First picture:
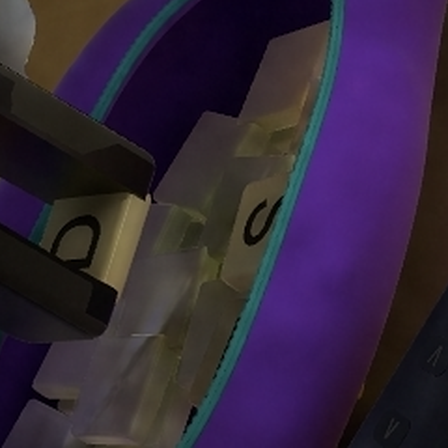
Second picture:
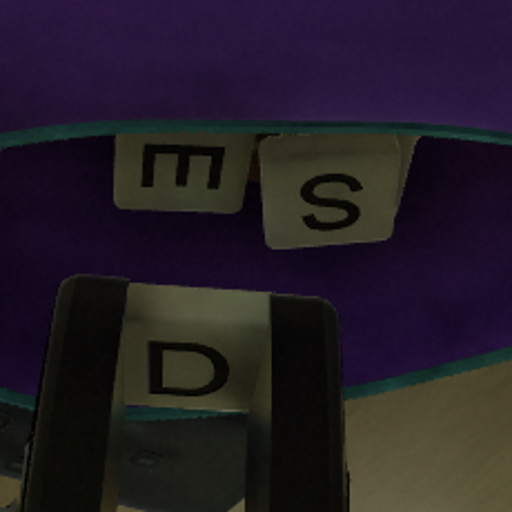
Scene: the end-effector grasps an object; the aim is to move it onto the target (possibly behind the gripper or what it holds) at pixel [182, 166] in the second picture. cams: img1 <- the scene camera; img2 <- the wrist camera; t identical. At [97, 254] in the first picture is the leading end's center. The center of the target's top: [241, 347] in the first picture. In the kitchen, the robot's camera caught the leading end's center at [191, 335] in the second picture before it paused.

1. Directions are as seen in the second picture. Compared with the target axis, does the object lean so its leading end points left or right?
Right

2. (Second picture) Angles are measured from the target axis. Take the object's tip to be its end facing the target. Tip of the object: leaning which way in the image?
Right

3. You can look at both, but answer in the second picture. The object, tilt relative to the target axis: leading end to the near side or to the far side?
Near side

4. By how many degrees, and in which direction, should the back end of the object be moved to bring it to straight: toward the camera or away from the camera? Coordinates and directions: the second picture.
2°, toward the camera

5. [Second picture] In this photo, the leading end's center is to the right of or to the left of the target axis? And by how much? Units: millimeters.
0 mm

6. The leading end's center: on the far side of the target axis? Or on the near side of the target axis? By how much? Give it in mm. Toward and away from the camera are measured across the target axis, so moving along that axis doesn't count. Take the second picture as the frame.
Near side, 2 mm

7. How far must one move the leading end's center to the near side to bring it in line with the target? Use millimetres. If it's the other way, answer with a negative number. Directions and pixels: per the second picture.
-2

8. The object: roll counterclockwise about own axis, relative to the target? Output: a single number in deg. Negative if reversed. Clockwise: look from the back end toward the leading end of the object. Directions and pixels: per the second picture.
2
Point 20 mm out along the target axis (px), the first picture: [151, 286]
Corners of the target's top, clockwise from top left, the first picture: [225, 296], [301, 292], [258, 402], [181, 402]
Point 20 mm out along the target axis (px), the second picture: [187, 276]
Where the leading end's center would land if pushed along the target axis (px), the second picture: [183, 158]
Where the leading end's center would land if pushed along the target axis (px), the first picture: [234, 348]
